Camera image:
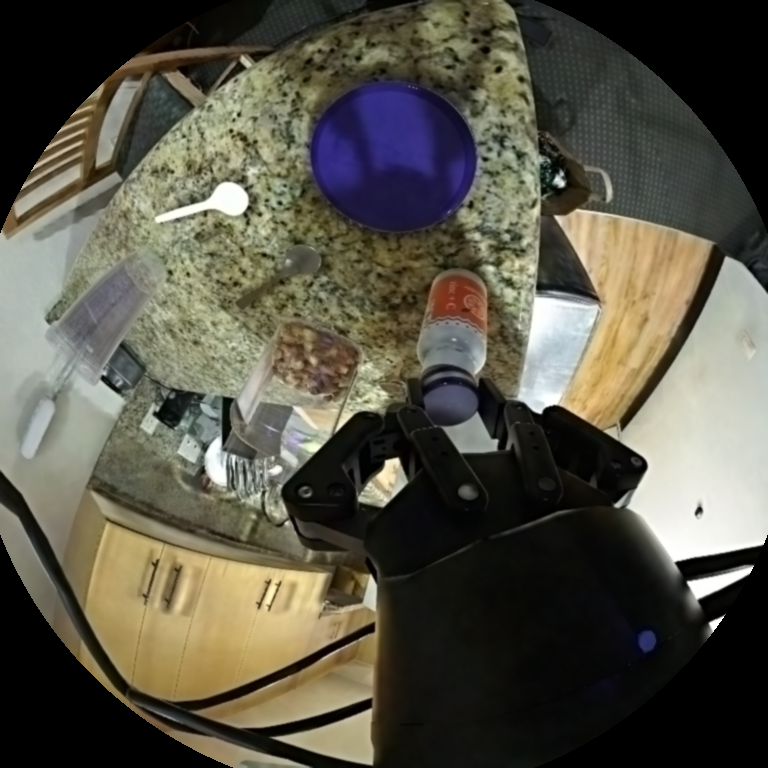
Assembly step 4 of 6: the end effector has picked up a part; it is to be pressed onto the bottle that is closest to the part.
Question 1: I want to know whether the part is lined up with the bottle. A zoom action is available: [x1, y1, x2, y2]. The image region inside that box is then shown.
[390, 330, 510, 450]
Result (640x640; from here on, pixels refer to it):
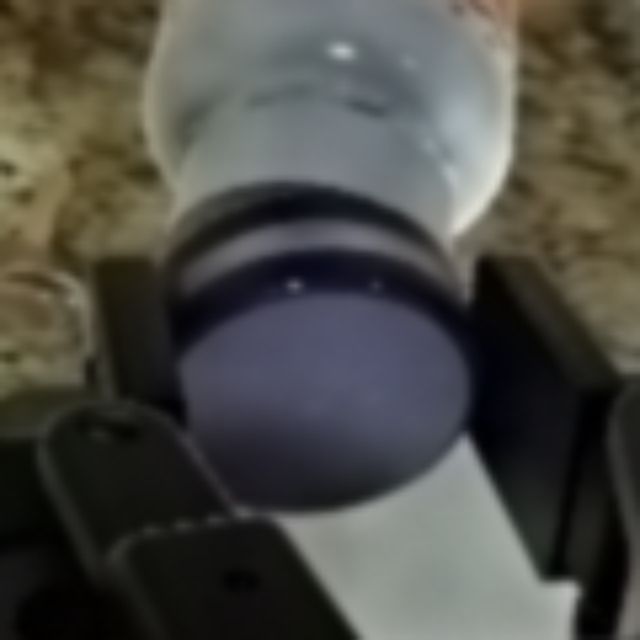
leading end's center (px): (299, 321)
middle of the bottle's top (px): (304, 275)
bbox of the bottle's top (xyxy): [162, 183, 447, 356]
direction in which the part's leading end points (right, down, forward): [0.04, -0.67, 0.74]
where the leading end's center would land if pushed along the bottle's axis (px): (308, 265)
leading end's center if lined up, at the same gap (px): (295, 331)
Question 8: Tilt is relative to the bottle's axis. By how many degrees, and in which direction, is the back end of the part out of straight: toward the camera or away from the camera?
13°, toward the camera
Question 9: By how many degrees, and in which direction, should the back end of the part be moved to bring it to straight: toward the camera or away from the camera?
13°, away from the camera
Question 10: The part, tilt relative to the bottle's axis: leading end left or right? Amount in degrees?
left, 13 degrees
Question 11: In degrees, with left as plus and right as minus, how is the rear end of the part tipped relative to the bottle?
-13°
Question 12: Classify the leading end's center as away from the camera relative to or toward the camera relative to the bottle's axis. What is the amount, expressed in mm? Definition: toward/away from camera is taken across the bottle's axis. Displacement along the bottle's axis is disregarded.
toward, 2.3 mm
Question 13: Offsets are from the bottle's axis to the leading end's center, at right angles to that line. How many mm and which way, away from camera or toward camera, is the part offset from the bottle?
2.3 mm toward the camera.
